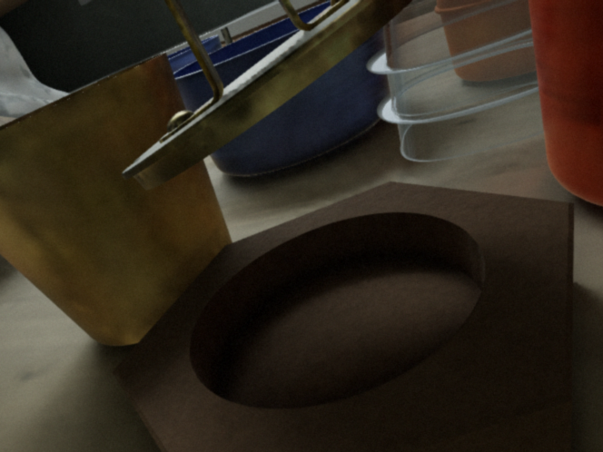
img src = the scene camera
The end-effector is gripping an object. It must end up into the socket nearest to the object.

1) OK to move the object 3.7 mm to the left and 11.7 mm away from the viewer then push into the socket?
Not yet. That move goes the wrong way. Swing the object's tail end 11.8 deg to the right and 4.6 deg toward the viewer, pivoting on its lower end. Move the object 3.7 mm to the left and 11.7 mm toward the viewer. Then push it straight in.
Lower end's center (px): (275, 89)
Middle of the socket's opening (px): (328, 290)
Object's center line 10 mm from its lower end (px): (240, 28)
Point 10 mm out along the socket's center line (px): (311, 247)
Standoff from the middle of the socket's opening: 34.3 mm
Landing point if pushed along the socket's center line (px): (335, 258)
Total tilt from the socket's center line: 12.6 deg
